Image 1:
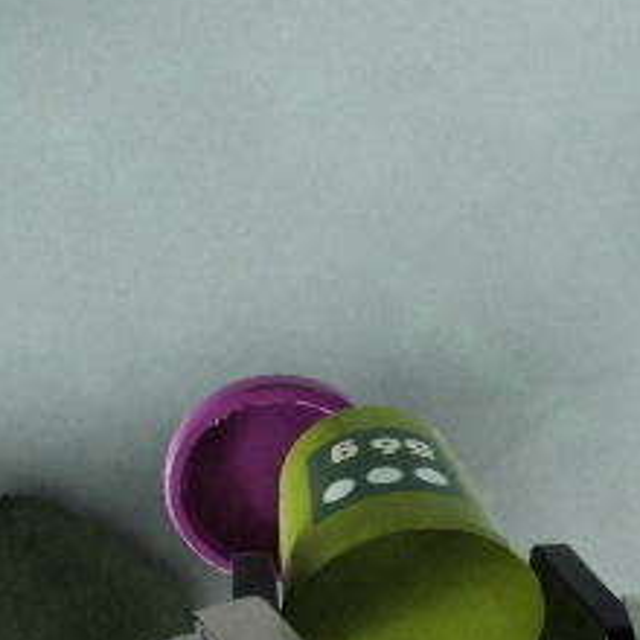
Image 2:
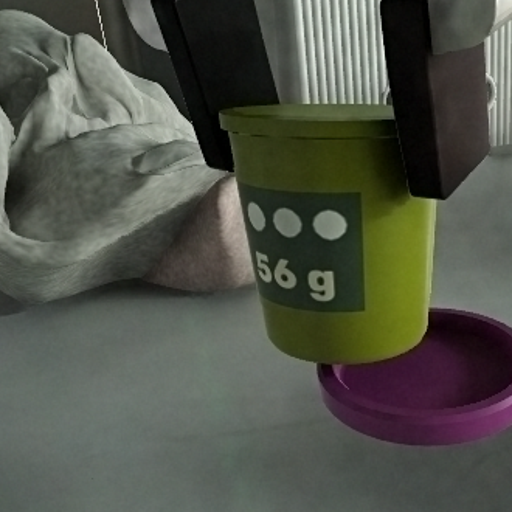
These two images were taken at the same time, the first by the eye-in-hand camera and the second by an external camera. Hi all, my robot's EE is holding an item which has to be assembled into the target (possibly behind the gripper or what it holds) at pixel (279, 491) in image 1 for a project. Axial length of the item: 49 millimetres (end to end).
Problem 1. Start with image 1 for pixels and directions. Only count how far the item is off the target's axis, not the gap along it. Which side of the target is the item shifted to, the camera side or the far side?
The camera side, 2.0 mm.
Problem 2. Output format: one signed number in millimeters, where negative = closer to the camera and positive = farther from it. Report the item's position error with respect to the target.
-2.0
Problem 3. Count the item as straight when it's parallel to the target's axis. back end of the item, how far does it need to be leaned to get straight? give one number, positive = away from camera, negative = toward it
-4.7°
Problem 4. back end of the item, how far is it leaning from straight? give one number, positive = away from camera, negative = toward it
+4.7°
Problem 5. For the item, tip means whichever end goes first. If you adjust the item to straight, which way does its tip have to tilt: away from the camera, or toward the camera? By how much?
Away from the camera, 4.7 degrees
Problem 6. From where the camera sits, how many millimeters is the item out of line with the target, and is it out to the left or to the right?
19.0 mm, to the right
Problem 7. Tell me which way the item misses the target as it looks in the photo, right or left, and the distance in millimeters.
Right, 19.0 millimeters
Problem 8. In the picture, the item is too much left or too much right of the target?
Too much right
